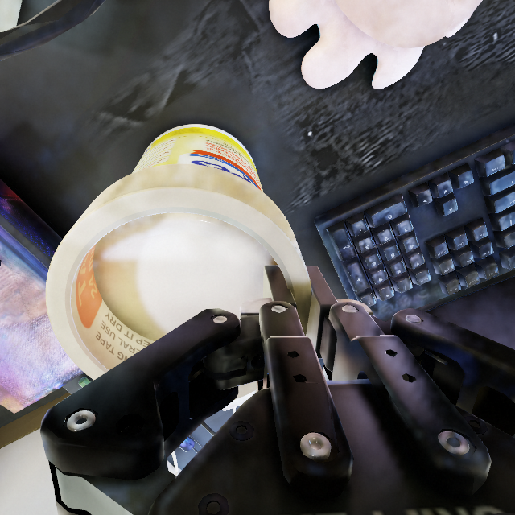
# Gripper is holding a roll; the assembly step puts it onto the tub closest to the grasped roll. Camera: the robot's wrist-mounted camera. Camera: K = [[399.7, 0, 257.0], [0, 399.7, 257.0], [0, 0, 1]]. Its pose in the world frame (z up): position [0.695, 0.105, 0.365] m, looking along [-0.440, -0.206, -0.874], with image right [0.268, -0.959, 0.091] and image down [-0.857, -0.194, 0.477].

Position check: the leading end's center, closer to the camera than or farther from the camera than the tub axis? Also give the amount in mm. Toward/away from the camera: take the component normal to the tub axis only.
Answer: 27 mm closer

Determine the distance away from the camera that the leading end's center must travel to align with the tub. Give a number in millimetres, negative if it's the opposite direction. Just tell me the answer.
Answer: 27

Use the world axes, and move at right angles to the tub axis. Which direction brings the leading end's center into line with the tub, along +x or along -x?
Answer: -x

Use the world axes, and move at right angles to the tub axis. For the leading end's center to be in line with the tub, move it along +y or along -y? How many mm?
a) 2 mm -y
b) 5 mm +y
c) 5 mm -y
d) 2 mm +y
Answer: a

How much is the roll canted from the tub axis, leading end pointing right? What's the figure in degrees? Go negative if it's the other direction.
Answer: 0.7

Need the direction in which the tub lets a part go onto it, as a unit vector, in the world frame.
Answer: [0.00, 0.00, -1.00]

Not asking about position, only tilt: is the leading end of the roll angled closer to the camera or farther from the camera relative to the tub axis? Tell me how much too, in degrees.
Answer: 0.0°

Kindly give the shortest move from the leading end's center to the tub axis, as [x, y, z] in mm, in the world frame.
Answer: [-27.1, -2.2, 0.0]
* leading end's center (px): (189, 275)
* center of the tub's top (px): (183, 322)
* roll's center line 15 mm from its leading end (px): (186, 294)
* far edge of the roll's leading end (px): (179, 360)
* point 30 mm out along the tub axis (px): (177, 369)
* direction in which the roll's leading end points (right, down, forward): [-0.08, -0.48, 0.88]
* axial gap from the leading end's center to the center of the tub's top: 2 mm
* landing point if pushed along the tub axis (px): (189, 273)
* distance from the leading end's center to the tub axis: 27 mm
